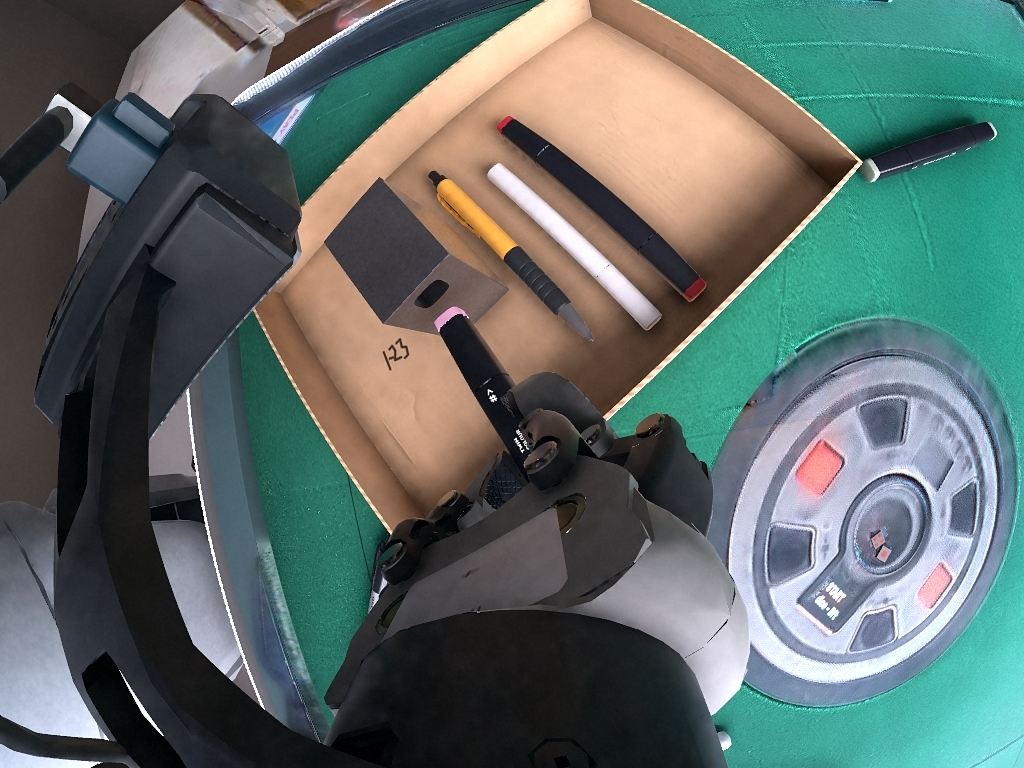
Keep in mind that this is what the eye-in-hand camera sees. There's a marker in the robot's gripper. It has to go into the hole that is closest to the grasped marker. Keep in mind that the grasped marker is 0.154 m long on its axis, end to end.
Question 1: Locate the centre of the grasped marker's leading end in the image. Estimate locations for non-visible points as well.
[448, 315]

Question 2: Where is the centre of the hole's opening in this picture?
[431, 294]

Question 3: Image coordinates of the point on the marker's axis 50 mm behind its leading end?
[509, 411]

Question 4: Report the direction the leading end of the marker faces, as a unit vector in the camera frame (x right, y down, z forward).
[-0.52, -0.81, 0.27]

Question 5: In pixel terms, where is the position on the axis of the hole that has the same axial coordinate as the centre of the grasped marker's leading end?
[447, 312]

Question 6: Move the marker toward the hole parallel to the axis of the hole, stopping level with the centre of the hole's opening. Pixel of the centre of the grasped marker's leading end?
[433, 297]

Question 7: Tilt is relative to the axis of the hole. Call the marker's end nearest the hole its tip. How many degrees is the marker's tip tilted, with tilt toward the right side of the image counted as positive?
7°

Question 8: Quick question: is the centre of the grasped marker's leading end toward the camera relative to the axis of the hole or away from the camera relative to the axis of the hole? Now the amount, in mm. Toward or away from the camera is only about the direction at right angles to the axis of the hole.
Away, 3 mm

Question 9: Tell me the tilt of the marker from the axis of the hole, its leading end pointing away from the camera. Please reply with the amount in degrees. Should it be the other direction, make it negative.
4

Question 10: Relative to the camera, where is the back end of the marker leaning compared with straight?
Toward the camera
